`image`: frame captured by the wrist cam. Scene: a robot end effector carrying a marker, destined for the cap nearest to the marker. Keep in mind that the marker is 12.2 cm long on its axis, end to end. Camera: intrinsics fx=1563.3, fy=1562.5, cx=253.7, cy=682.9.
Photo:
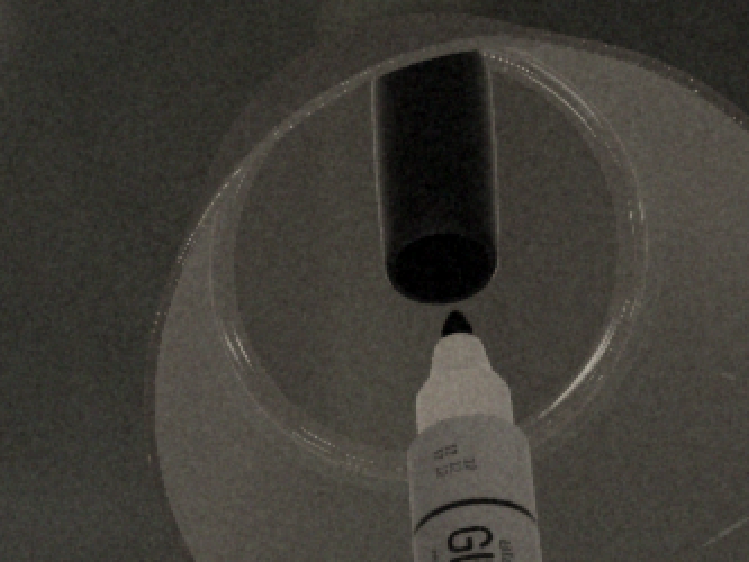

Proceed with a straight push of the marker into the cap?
Yes. It's lined up and straight, so guide it straight in.
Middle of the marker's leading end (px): [455, 313]
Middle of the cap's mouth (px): [441, 267]
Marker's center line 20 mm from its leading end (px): [465, 427]
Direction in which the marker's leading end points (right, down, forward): [0.00, -0.87, 0.50]
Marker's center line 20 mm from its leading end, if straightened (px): [462, 430]
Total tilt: 2°
